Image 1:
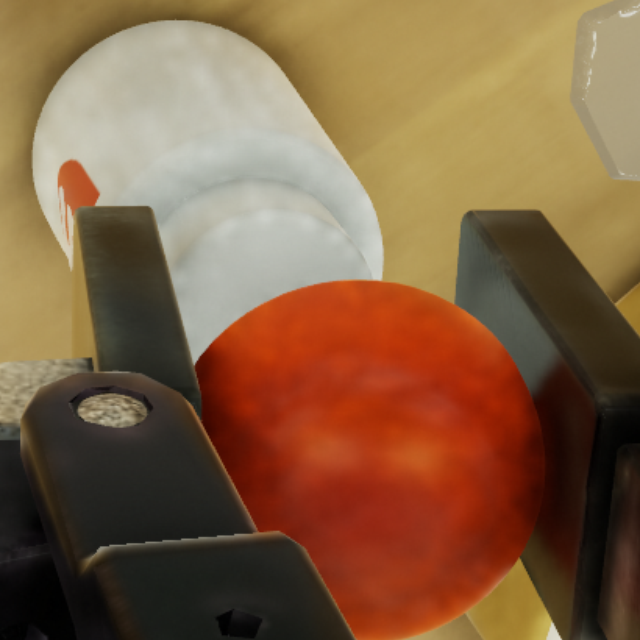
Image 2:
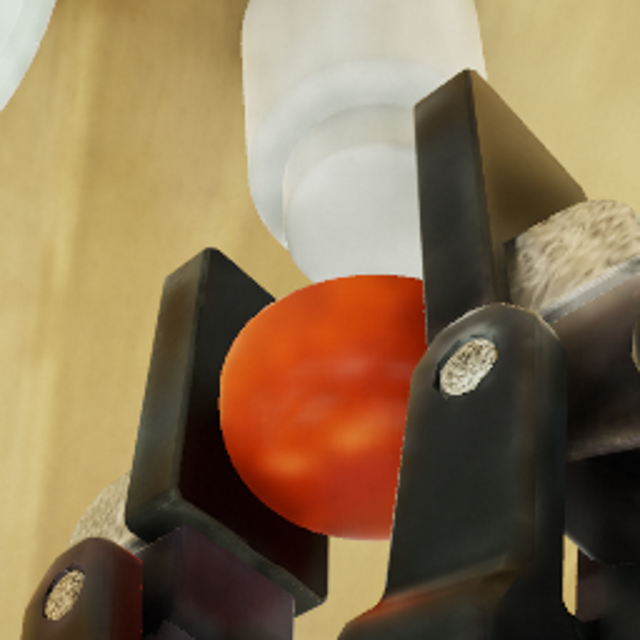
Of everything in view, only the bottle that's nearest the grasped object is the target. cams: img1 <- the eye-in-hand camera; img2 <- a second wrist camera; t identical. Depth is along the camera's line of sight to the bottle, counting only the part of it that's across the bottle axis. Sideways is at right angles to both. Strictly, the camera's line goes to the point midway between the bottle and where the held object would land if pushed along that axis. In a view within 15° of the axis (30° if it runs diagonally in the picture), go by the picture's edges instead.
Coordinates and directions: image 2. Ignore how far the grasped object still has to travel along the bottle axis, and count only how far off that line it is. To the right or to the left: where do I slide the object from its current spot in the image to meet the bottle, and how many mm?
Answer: To the right, 1.9 mm
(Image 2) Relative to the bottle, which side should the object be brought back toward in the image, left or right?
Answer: Right
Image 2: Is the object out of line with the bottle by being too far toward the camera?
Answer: Yes
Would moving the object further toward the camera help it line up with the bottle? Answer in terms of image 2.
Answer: No
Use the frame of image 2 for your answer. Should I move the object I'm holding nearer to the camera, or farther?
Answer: I should move it farther.
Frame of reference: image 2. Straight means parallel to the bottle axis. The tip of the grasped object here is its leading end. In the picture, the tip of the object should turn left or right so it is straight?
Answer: left
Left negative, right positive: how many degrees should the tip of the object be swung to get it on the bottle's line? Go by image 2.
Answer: -3°
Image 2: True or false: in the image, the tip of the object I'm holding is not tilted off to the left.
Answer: True
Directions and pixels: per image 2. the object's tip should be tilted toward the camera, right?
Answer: no
